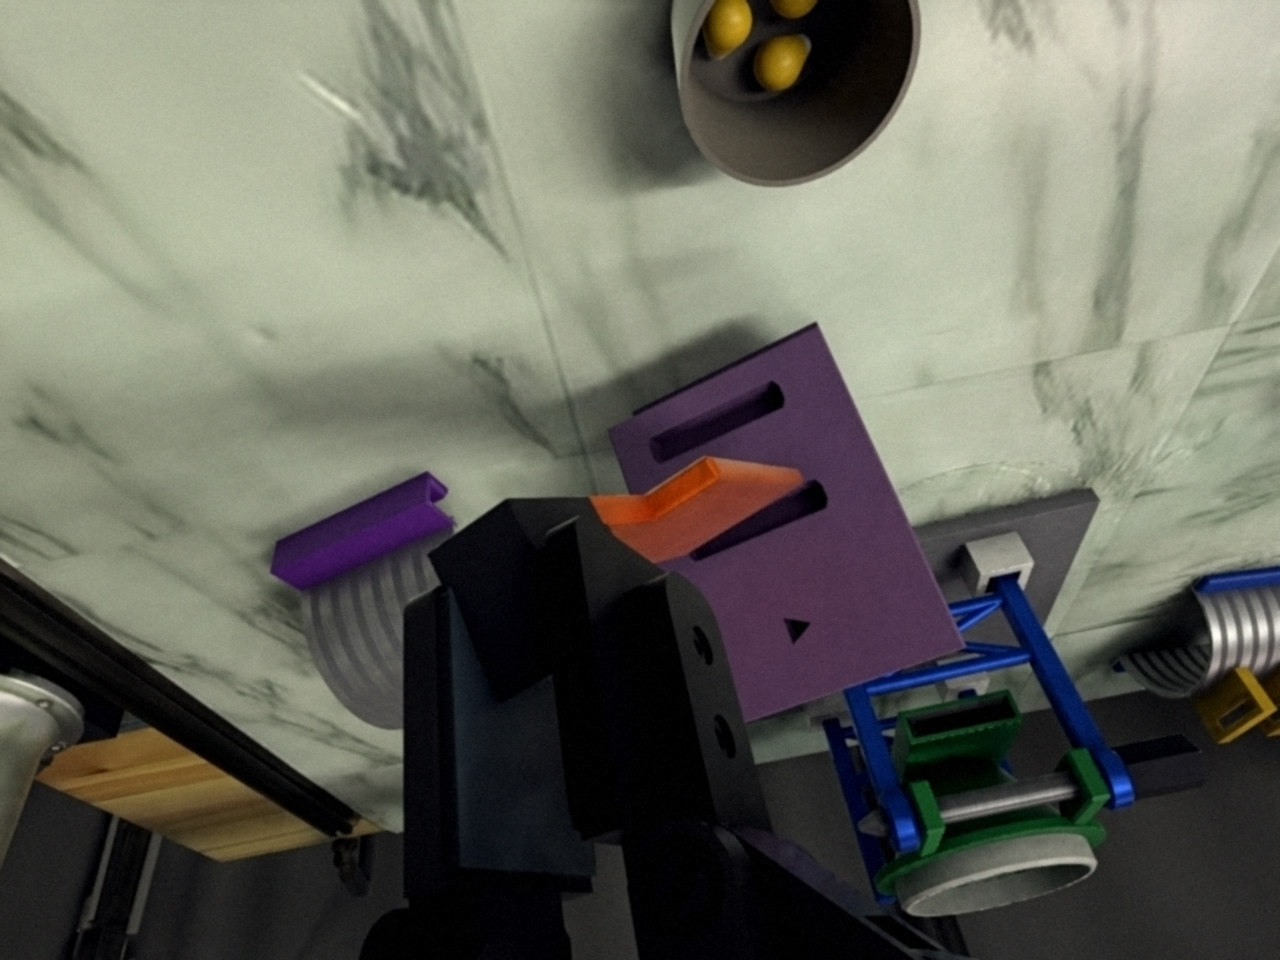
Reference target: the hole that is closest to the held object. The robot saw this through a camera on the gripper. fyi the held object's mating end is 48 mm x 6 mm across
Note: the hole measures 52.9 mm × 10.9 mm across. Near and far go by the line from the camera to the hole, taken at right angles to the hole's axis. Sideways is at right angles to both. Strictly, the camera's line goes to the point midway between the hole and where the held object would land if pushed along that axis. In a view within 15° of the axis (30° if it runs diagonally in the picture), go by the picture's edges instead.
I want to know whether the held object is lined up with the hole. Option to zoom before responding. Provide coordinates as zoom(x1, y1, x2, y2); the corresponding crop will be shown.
zoom(370, 160, 880, 670)
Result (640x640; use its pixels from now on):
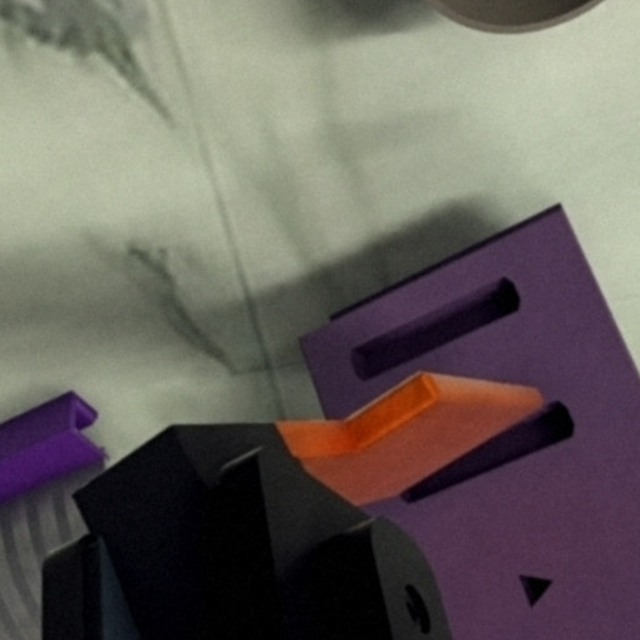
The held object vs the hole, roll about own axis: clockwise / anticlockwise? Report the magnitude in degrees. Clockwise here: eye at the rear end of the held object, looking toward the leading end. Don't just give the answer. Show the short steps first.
Across its leading end, its midline runs from (455, 432) to (467, 452)
Matched to the hole, that would run from (457, 431) to (466, 453)
So it's rolled about 8° anticlockwise
So: 8 degrees anticlockwise
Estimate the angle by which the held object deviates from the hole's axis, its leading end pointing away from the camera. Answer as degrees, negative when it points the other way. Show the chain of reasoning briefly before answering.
Leading end at (461, 442)
50 mm back along its center line: (404, 449)
If it were straight, that would be at (400, 410)
The difference has a component of 19.9 px nearer to the camera
At about 4.44 px/mm, that's 19.9 / 4.44 = 4.5 mm
Its rear end leans asin(4.5 / 50) = 5° that way, so its leading end points further from the camera
So: 5
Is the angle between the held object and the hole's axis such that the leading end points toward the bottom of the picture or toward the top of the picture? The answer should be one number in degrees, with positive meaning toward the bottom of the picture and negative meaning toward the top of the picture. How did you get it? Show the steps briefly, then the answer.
Leading end at (461, 442)
50 mm back along its center line: (404, 449)
If it were straight, that would be at (400, 410)
The difference has a component of 32.8 px toward the bottom of the picture
At about 4.72 px/mm, that's 32.8 / 4.72 = 6.9 mm
Its rear end leans asin(6.9 / 50) = 8° that way, so its leading end points toward the top of the picture
So: -8
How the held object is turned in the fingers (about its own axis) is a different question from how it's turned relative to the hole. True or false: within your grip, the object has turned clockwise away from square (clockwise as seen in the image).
False
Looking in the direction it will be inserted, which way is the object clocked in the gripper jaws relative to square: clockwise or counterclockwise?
Counterclockwise
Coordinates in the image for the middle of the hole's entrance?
(481, 453)
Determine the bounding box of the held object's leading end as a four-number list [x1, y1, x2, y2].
[381, 383, 547, 498]
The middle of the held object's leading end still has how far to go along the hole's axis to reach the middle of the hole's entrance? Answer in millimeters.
20.0 mm
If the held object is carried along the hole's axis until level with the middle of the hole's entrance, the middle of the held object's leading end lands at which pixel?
(480, 452)
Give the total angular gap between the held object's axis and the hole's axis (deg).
10
